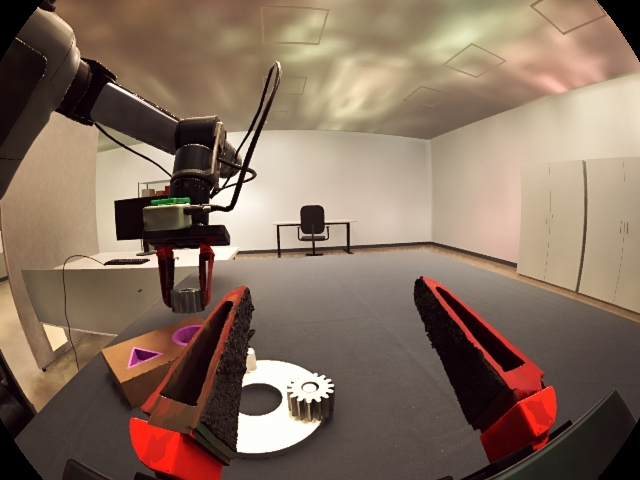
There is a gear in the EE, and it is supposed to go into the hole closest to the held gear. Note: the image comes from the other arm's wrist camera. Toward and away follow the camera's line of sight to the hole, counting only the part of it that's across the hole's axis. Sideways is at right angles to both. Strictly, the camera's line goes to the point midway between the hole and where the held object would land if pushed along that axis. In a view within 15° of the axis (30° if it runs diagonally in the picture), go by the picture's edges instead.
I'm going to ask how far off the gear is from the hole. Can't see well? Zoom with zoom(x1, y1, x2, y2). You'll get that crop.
zoom(150, 280, 250, 380)
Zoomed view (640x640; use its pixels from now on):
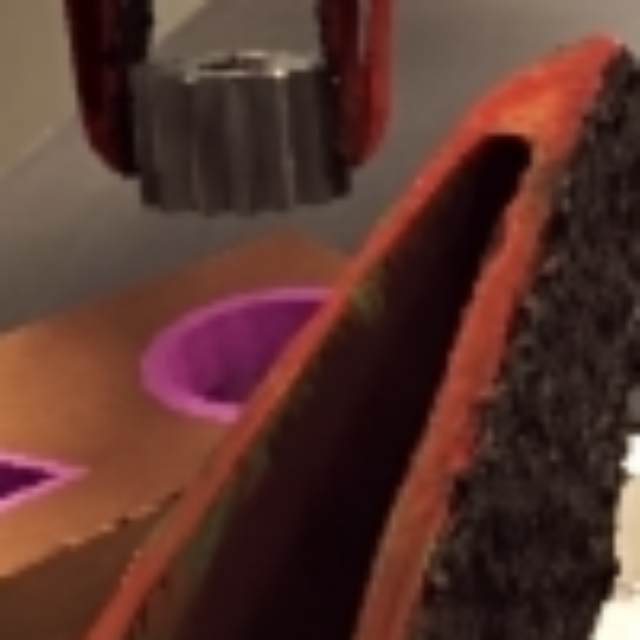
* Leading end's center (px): [246, 195]
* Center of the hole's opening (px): [275, 348]
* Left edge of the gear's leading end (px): [140, 201]
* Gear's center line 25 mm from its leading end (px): [234, 66]
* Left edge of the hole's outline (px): [165, 366]
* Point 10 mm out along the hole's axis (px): [265, 304]
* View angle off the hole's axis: 64 degrees
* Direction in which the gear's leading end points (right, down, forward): [0.04, 1.00, -0.06]
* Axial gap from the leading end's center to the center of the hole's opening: 33.3 mm
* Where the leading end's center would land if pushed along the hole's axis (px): [277, 348]
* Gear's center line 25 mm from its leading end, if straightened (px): [225, 71]

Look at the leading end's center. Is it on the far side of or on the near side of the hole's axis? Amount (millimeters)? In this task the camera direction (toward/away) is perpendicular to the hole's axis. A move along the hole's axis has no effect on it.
Can't tell exactly from this view: probably between 10.0 mm to the near side and 2.0 mm to the far side. I'd look again from closer, or from another side.

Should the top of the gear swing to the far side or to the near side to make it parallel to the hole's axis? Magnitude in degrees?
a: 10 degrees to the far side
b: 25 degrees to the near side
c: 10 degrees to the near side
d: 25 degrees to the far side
c

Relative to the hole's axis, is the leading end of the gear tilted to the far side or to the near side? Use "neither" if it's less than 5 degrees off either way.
Near side
